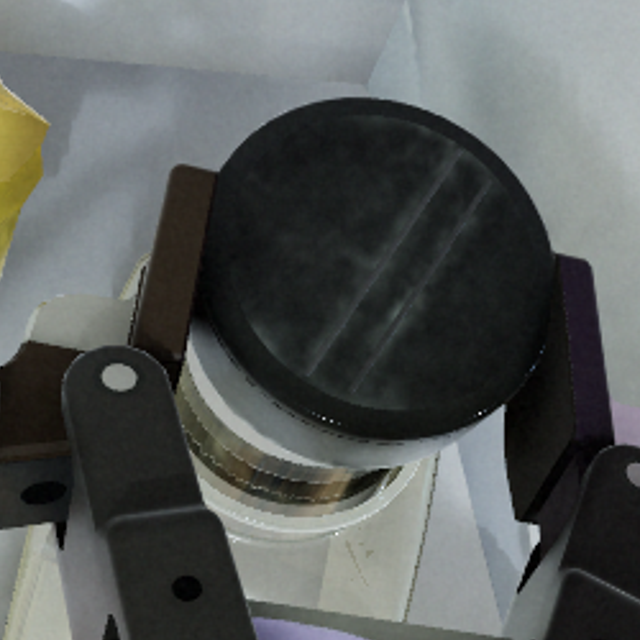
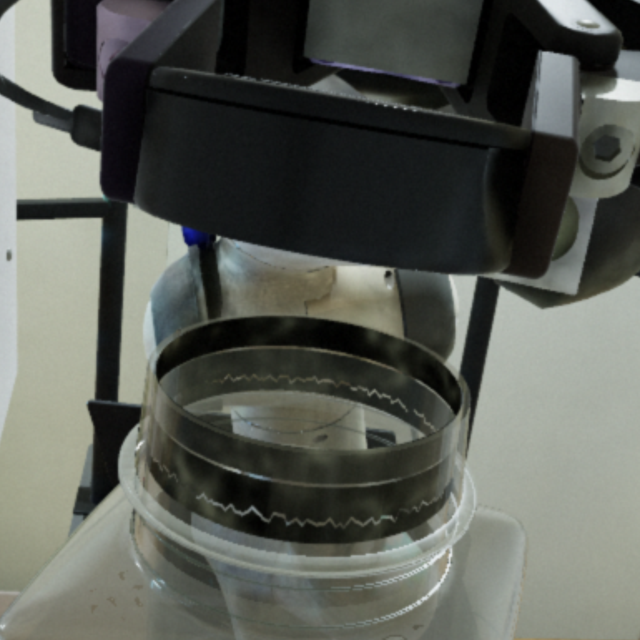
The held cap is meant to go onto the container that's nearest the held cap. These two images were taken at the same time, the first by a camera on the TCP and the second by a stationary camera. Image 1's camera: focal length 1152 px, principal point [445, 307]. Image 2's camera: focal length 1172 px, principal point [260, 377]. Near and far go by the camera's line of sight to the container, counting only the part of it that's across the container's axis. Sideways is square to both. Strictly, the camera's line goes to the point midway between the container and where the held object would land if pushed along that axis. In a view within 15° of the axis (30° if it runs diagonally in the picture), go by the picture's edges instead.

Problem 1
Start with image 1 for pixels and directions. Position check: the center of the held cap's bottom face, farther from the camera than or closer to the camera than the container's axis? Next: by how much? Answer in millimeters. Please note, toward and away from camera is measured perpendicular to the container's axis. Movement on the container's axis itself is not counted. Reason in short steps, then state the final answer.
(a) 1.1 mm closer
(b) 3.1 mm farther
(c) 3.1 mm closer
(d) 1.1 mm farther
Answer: Image 1: lower end at [355, 303], container at [314, 348]
Image 2: lower end at [320, 232], container at [309, 375]
Let g be the gap along the axis, d the offset away from image 1's camera, and s the offset to the right in image 1
s ≈ 2.3 mm
In image 1 it looks 9.4 mm out along the axis: 0.57 g + 0.82 d - 0.01 s = 9.4
In image 2 it looks 20.7 mm out along the axis: 0.91 g - 0.38 d + 0.18 s = 20.7
Solving: g = 21.0 mm, d = -3.1 mm
Answer: c
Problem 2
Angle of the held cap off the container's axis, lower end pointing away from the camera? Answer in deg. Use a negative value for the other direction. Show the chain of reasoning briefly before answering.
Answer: If it were straight, the held cap would be seen about 37° from end-on
It's seen about 25° from end-on
Its tail end leans 37 - 25 = 12° closer to the camera, so its lower end points farther from the camera
Answer: 12
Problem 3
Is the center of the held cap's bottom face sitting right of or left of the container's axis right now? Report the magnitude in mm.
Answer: Right, 2.3 mm
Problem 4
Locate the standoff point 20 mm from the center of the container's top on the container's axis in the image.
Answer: [348, 286]
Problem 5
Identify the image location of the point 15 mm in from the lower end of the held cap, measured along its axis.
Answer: [380, 267]
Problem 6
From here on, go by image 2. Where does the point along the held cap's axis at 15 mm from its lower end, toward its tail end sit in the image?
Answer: [339, 128]
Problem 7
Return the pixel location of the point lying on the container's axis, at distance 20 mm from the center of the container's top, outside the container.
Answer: [323, 248]
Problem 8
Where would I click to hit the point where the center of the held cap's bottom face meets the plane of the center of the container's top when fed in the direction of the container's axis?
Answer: [305, 364]
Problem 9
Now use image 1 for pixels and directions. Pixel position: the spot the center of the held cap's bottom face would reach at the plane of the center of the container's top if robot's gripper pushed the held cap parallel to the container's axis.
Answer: [319, 367]
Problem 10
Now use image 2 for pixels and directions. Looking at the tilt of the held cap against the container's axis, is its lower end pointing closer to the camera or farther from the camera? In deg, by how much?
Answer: Closer, 12°
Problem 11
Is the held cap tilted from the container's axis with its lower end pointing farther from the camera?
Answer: No
